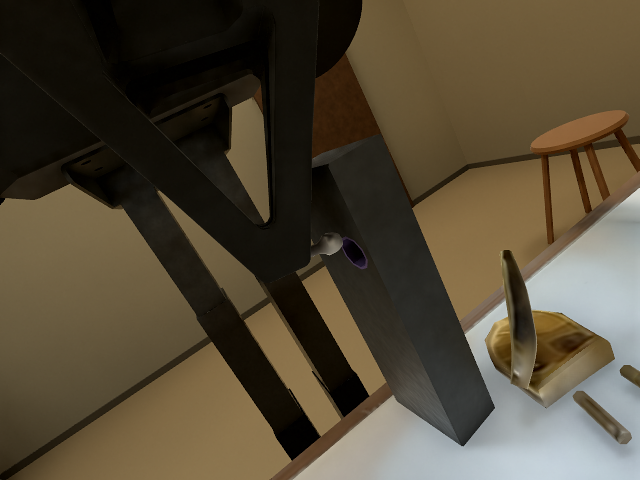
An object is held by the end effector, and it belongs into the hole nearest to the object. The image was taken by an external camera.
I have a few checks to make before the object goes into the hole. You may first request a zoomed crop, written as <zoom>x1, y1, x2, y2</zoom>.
<zoom>240, 160, 370, 290</zoom>
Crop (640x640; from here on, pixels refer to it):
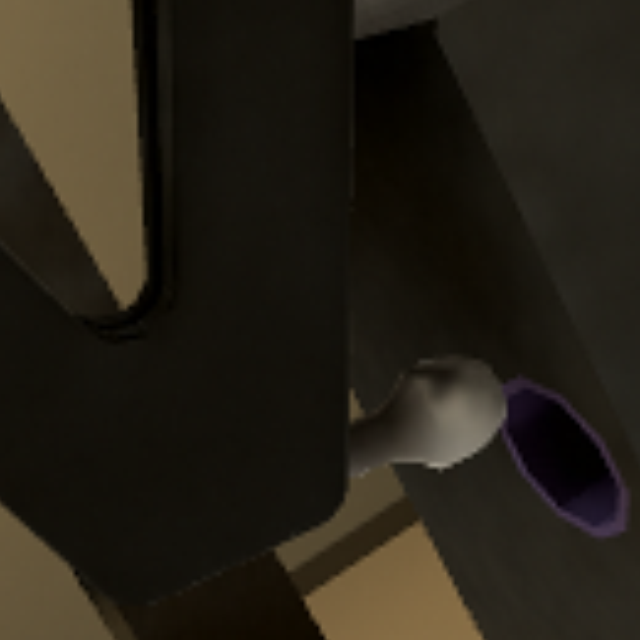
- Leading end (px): [491, 389]
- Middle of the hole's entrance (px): [560, 458]
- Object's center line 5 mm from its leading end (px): [419, 421]
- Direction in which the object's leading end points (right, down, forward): [0.88, -0.38, 0.26]
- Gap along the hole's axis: 0.003 m
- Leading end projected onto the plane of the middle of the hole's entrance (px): [523, 366]
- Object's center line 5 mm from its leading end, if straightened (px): [429, 433]
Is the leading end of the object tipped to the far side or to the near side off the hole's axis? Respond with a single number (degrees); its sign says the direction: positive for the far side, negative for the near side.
-6
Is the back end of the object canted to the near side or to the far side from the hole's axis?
Far side
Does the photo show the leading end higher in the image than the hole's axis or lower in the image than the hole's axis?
Higher
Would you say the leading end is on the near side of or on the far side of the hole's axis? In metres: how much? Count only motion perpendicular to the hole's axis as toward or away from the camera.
0.003 m to the near side
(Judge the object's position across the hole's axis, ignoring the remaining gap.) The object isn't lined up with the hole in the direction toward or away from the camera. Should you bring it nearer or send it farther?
Farther
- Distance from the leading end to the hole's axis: 0.007 m
